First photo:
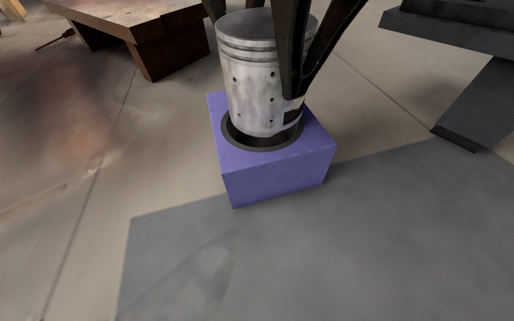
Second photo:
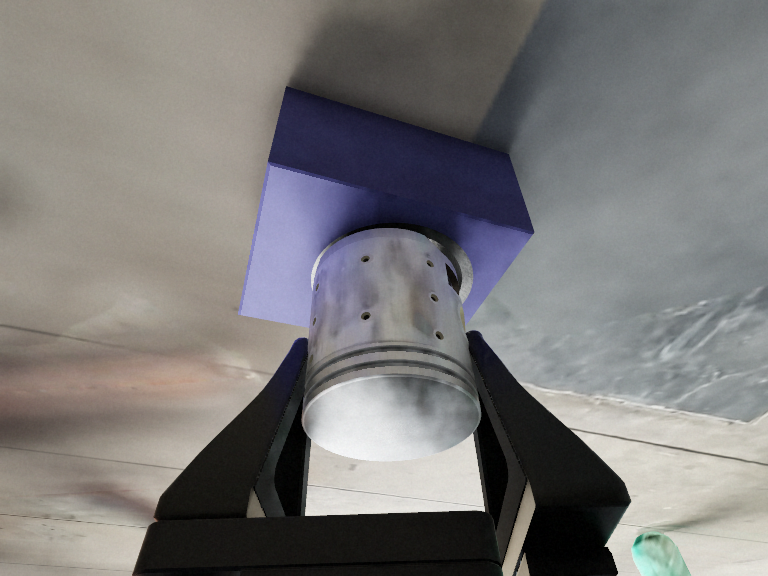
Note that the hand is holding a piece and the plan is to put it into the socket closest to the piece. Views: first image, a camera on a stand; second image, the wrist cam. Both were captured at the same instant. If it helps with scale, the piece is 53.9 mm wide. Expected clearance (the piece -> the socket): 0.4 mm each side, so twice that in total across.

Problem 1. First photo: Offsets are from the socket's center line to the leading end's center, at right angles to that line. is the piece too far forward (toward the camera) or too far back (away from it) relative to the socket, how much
too far back, 5.4 mm

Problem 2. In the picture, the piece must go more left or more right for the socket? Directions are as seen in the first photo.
More left

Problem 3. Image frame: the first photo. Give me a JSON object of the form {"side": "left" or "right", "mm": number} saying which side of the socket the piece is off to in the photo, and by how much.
{"side": "right", "mm": 3.0}
